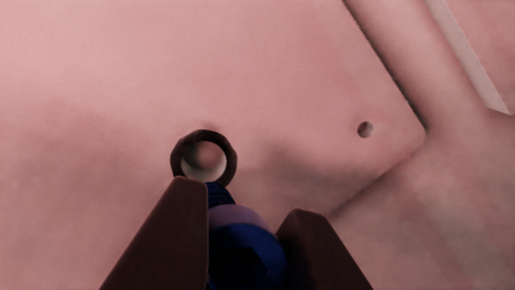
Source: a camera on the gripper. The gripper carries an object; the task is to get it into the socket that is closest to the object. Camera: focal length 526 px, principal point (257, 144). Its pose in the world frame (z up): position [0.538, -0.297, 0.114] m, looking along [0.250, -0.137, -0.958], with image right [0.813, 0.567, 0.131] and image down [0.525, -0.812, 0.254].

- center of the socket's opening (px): (203, 163)
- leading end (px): (208, 204)
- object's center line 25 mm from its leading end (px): (233, 265)
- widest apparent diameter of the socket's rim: 46 px
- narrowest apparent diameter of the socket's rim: 43 px
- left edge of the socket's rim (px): (180, 165)
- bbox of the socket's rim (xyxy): [180, 141, 226, 184]
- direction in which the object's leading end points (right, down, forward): [-0.21, -0.19, 0.96]
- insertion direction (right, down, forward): [-0.13, -0.25, 0.96]
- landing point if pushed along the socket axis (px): (204, 175)
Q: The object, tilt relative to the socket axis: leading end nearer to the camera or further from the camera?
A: further
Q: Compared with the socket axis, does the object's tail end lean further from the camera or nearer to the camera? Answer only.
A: nearer
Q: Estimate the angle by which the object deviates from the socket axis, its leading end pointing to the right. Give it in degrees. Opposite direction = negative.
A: -5
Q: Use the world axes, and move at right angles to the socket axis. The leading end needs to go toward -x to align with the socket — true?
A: yes
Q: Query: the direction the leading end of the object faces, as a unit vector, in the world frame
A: [-0.03, -0.10, -0.99]
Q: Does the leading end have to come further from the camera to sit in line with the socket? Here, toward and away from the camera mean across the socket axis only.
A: no
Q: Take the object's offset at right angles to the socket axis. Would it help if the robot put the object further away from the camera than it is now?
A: No
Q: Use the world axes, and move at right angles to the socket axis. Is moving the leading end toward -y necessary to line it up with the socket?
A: no
